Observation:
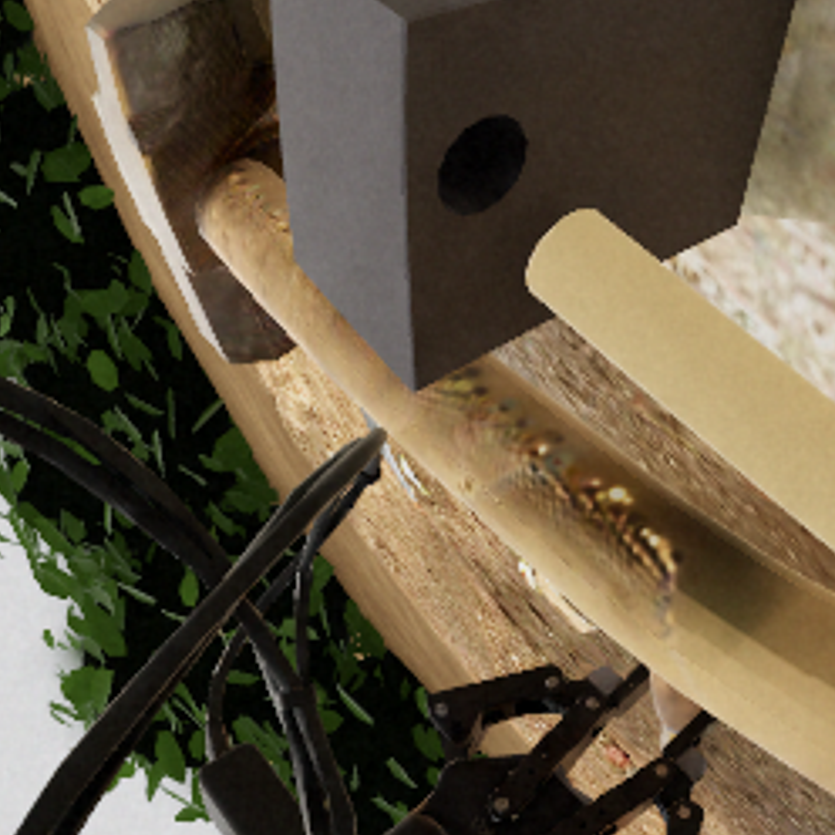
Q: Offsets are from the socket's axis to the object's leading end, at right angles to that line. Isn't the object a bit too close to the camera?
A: No

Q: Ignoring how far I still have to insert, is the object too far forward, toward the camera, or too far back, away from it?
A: It's too far back.

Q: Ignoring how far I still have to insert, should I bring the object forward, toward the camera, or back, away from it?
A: I should bring it forward.

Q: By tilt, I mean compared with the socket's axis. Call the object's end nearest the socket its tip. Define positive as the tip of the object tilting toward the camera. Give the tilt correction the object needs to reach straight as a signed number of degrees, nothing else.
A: -13

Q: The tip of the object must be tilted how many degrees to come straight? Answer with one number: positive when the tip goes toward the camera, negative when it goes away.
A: -13°

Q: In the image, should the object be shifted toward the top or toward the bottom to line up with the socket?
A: Toward the top
